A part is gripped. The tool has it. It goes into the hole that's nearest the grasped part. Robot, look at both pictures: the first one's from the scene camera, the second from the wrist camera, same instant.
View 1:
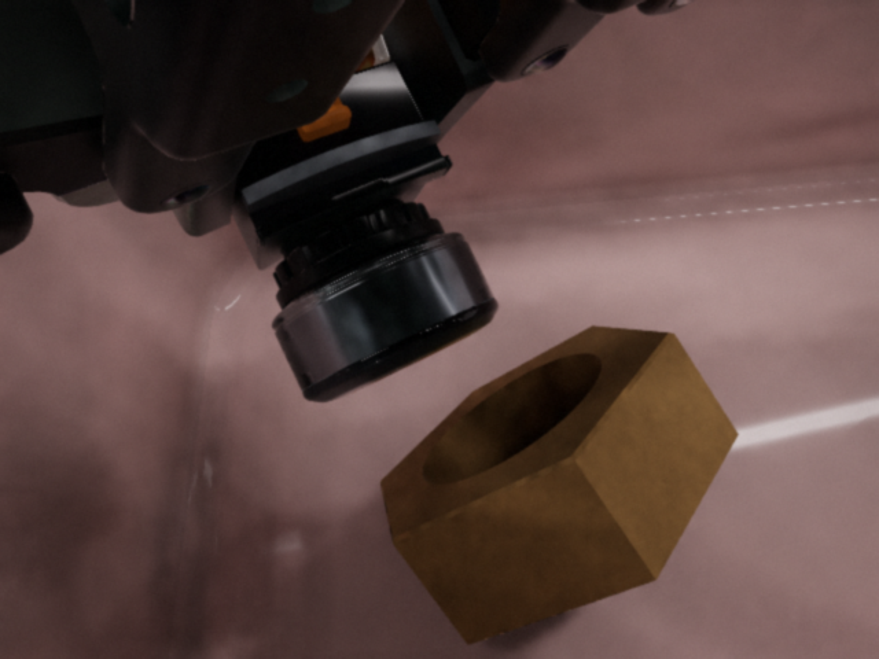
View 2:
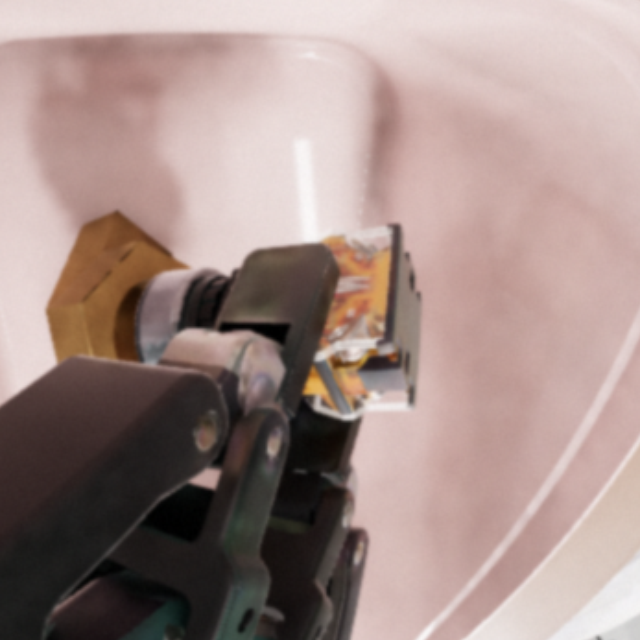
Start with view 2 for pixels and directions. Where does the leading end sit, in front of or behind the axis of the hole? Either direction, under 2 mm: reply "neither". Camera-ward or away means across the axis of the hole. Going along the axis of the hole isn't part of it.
In front
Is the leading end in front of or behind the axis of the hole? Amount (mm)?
In front, 14.8 mm
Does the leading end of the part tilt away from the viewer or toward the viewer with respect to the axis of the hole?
Toward
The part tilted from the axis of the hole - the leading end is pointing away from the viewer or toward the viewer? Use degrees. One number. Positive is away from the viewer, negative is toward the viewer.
-11.5
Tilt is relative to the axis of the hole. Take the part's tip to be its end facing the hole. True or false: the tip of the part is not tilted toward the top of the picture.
False
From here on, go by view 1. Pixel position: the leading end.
(409, 364)
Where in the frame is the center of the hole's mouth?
(508, 414)
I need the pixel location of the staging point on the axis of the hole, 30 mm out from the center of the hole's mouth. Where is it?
(417, 282)
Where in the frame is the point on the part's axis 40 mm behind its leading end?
(303, 146)
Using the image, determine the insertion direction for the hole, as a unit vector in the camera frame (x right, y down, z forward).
[0.56, 0.82, 0.12]
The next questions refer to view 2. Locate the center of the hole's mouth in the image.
(161, 336)
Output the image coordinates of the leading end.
(168, 332)
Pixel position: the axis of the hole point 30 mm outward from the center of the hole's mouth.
(229, 329)
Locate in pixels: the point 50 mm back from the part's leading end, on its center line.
(340, 323)
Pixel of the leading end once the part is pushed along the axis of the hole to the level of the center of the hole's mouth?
(125, 336)
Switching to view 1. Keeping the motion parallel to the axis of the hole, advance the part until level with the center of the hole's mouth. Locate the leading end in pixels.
(477, 461)
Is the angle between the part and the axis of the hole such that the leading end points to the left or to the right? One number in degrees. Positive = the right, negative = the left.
-9.0
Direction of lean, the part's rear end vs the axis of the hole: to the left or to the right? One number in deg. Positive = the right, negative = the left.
9.0
